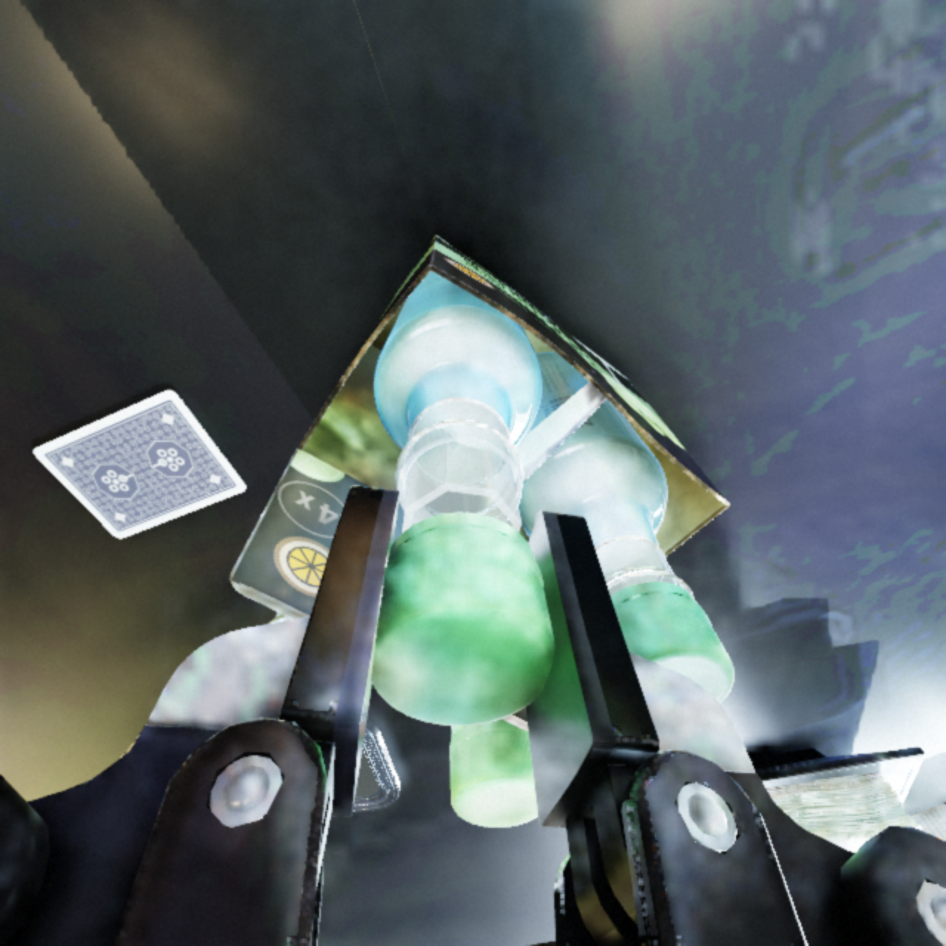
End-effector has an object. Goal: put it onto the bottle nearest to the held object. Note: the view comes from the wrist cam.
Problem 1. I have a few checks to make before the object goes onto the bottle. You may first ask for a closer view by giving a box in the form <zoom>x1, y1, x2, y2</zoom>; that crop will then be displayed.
<zoom>360, 390, 650, 680</zoom>
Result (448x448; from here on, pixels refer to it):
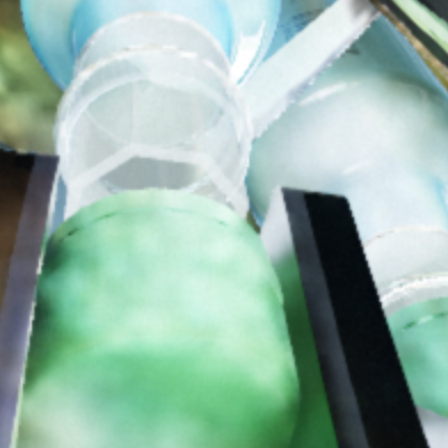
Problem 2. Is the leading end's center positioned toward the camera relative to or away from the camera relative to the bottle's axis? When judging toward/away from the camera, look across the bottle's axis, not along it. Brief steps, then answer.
Leading end at [153, 284], bottle at [154, 223]
Gap along the axis ≈ 4.9 mm
Pushed straight on, it lands at [153, 254]
Its miss has a component of 31.0 px away from the camera
Scale that way ≈ 7.2 px/mm
Offset = 31.0 / 7.2 = 4.3 mm
Answer: Away
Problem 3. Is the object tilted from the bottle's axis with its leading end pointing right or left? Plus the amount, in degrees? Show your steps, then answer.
Leading end at [153, 284]
10 mm back along its center line: [155, 357]
If it were straight, that would be at [154, 357]
The difference has a component of 0.4 px right
At about 10.63 px/mm, that's 0.4 / 10.63 = 0.0 mm
Its tail end leans asin(0.0 / 10) = 0° that way
Answer: 0°
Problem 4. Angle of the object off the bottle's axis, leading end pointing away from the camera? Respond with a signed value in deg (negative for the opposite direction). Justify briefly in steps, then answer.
If it were straight, the object would be seen about 42° from end-on
It's seen about 42° from end-on
Its tail end leans 42 - 42 = 0°
Answer: 0
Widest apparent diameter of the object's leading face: 237 px
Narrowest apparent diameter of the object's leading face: 180 px
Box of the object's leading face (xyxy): [34, 187, 271, 368]
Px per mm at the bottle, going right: 9.2
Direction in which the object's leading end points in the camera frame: [-0.03, -0.50, 0.86]
